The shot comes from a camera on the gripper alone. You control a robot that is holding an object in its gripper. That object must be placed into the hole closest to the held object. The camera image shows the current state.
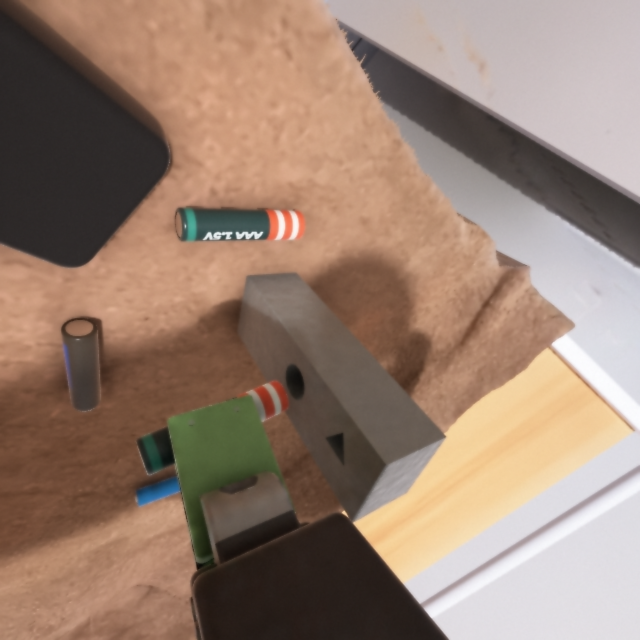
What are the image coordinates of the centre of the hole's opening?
[294, 382]

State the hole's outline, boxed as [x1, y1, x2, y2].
[285, 364, 304, 400]

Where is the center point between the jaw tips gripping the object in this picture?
[209, 419]

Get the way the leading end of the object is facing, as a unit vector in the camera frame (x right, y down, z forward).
[0.81, -0.28, 0.52]

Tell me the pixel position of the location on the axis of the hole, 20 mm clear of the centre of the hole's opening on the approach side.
[240, 395]

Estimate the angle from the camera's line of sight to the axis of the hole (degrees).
62

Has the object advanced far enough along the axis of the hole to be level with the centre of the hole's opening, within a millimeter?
No

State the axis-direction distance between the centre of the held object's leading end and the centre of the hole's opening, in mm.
6.7

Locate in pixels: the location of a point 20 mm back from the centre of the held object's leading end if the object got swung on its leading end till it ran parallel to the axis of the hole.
[225, 409]

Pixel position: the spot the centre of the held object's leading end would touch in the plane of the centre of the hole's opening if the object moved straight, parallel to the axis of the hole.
[301, 388]

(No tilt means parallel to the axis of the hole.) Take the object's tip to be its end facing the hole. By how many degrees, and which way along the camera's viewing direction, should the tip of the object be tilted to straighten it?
4° away from the camera

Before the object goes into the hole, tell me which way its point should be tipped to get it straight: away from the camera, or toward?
Away

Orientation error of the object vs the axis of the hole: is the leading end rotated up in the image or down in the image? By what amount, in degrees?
9° up

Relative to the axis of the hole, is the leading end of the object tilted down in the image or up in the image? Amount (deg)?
9° up

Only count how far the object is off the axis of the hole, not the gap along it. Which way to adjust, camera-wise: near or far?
Far.

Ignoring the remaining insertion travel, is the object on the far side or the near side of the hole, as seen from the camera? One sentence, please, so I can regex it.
It is on the near side.

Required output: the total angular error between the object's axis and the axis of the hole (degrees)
9
